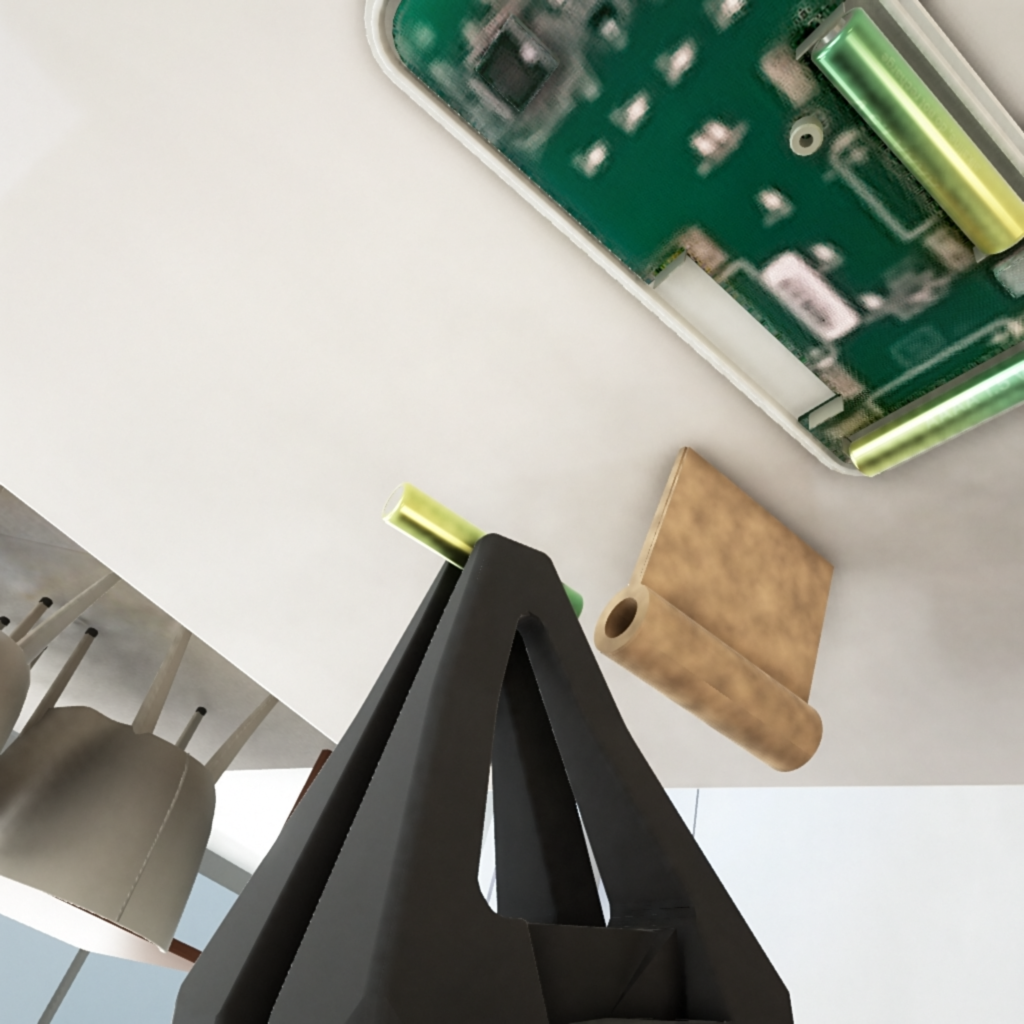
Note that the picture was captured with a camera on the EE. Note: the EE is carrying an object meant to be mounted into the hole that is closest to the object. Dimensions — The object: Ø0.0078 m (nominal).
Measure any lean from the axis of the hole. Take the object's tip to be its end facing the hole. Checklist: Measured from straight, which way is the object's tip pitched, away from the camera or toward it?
The tip is pitched 6° away from the camera.
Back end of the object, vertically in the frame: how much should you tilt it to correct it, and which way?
2°, up
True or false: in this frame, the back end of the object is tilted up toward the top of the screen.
False
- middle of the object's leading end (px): (573, 614)
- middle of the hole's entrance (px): (620, 617)
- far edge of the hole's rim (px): (611, 611)
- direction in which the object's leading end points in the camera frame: [0.76, 0.51, 0.41]
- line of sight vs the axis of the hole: 61°
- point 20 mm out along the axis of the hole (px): (541, 562)
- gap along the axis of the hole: 8.9 mm
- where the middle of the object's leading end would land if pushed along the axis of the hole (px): (608, 637)
